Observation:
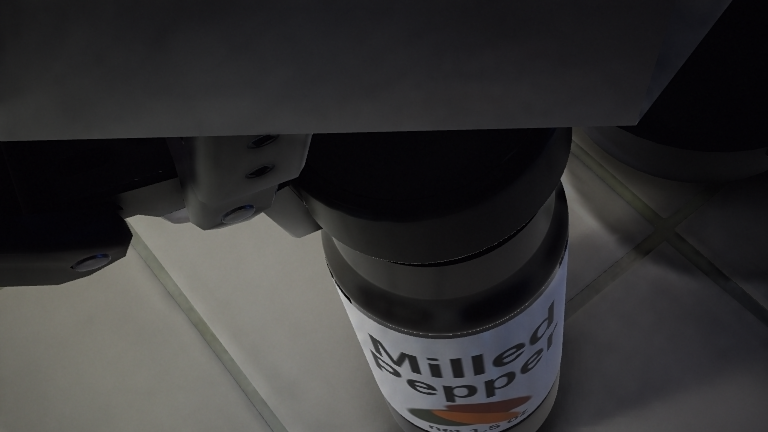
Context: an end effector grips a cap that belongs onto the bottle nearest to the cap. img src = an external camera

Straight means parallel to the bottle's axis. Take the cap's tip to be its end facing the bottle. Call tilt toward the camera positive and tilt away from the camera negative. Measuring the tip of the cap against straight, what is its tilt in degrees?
+3°
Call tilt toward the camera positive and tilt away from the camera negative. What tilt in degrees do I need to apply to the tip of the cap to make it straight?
-3°
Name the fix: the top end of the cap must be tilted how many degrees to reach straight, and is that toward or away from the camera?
3 degrees toward the camera
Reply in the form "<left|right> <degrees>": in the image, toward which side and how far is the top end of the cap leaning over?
left 5
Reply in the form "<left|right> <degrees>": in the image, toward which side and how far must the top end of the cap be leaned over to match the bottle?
right 5
